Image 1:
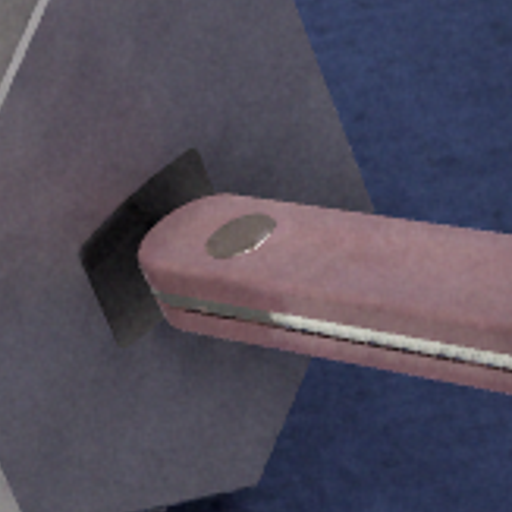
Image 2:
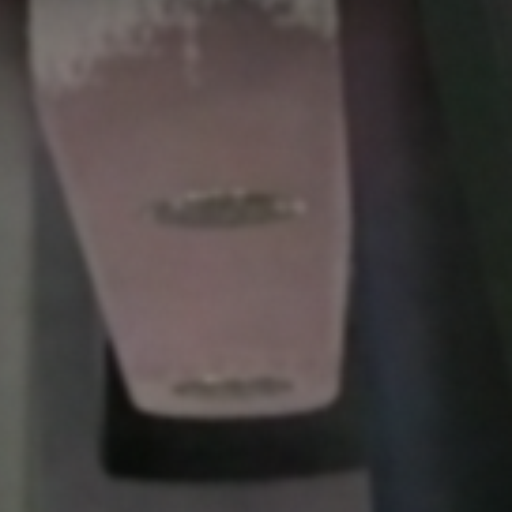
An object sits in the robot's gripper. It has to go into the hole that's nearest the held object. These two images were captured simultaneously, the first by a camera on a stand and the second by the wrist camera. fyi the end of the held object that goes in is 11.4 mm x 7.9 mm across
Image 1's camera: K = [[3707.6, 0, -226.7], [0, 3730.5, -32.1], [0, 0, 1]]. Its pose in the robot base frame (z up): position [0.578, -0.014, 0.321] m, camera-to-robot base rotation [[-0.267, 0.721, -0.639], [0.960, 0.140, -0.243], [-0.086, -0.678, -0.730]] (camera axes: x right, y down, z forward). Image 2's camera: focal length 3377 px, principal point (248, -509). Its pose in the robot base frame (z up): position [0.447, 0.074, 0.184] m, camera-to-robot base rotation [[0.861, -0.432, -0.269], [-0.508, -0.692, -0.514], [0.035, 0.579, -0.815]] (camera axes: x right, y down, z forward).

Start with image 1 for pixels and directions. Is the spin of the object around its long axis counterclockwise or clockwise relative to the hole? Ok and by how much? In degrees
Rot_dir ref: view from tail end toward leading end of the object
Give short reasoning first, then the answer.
Across its leading end, its midline runs from (153, 222) to (185, 289)
Matched to the hole, that would run from (153, 222) to (186, 288)
So it's rolled about 1° clockwise
So: Clockwise, 1°

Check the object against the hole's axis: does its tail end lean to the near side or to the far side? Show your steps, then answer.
Leading end at (169, 255)
30 mm back along its center line: (408, 296)
If it were straight, that would be at (417, 329)
The difference has a component of 16.4 px to the near side
At about 8.02 px/mm, that's 16.4 / 8.02 = 2.0 mm
Its tail end leans asin(2.0 / 30) = 4° that way, so its leading end points to the far side
So: Near side

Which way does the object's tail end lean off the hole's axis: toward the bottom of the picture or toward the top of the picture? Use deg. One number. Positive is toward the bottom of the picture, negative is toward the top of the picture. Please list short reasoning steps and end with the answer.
Leading end at (169, 255)
30 mm back along its center line: (408, 296)
If it were straight, that would be at (417, 329)
The difference has a component of 28.6 px toward the top of the picture
At about 12.1 px/mm, that's 28.6 / 12.1 = 2.4 mm
Its tail end leans asin(2.4 / 30) = 5° that way, so its leading end points toward the bottom of the picture
So: -5

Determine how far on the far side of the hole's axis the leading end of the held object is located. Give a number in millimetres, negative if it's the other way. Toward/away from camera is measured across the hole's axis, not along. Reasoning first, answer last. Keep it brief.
Image 1: leading end at (169, 255), hole at (158, 248)
Image 2: leading end at (235, 351), hole at (238, 368)
Let g be the gap along the axis, d the offset away from image 1's camera, and s the offset downward in image 1
s ≈ 0.4 mm
In image 1 it looks 1.2 mm out along the axis: 0.71 g + 0.71 d = 1.2
In image 2 it looks -0.2 mm across the axis (right is positive): -0.66 d + 0.75 s = -0.2
Solving: g = 0.9 mm, d = 0.8 mm
So: 0.8

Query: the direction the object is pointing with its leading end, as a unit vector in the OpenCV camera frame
[-0.57, -0.05, 0.82]

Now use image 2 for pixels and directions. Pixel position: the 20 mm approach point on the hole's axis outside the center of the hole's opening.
(235, 266)

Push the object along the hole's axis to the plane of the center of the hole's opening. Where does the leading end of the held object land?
(235, 356)

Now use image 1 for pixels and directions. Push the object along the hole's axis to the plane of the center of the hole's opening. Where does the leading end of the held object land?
(162, 253)

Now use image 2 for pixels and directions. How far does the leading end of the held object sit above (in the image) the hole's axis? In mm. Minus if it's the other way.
0.7

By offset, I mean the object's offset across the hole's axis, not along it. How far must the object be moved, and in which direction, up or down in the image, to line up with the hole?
0.7 mm down
